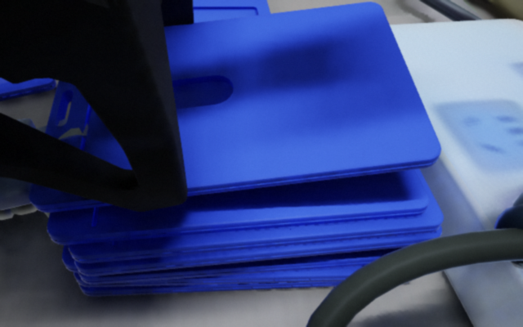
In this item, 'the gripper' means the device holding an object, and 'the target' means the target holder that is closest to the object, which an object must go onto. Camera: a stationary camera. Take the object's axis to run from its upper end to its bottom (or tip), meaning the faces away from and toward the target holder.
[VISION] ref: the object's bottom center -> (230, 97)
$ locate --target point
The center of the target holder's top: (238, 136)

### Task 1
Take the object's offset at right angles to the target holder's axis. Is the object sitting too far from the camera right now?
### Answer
Yes
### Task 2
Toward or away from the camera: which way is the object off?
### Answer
Away from the camera
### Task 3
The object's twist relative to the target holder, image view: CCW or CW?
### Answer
CW
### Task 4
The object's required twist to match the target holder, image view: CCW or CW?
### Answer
CCW
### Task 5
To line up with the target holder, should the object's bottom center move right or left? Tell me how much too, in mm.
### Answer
Right, 2.9 mm
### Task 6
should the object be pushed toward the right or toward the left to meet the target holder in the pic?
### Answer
toward the right
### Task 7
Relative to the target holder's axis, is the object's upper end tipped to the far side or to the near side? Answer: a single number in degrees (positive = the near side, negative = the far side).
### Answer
8
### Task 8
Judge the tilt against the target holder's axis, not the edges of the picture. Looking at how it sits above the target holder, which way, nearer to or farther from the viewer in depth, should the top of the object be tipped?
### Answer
Away from the viewer
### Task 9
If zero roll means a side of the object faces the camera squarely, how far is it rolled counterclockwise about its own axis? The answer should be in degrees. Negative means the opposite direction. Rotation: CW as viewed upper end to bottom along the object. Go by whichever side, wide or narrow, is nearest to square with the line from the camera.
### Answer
-5
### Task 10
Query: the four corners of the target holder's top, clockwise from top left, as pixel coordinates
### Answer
(79, 79), (365, 70), (436, 207), (41, 239)
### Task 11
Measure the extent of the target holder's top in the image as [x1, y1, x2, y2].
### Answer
[41, 70, 436, 239]
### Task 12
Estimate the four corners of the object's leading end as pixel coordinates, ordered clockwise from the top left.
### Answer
(74, 47), (377, 10), (442, 167), (32, 215)
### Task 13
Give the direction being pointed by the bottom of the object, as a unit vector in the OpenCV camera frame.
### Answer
[0.07, 0.57, 0.82]
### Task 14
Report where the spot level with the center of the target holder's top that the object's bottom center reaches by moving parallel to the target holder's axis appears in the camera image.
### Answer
(230, 130)
